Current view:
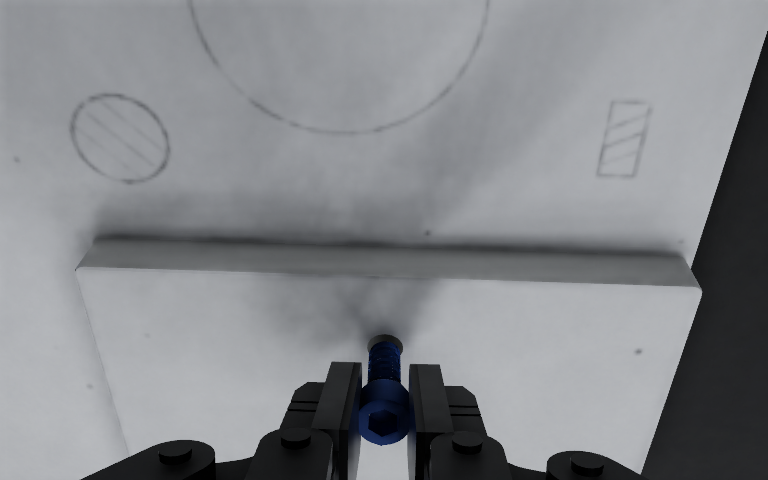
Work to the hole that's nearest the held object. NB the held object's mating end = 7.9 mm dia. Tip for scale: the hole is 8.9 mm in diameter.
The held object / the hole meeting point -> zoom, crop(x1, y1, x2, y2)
crop(300, 300, 460, 460)
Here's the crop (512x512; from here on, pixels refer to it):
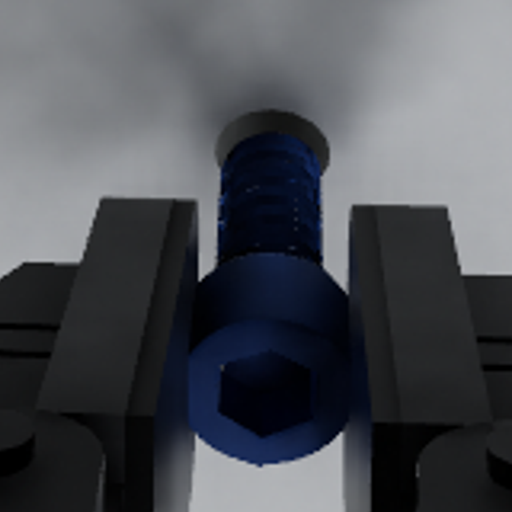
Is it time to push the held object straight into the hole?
Not yet. Swing the held object's back end 10.9° farther from the camera, pivoting on its leading end. Then guide it straight in.
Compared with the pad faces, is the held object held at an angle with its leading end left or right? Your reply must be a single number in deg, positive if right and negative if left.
-0.8
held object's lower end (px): (271, 171)
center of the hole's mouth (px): (272, 154)
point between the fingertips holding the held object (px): (268, 373)
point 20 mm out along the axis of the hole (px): (262, 343)
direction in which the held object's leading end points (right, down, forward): [0.01, -0.39, 0.92]
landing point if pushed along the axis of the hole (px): (271, 154)
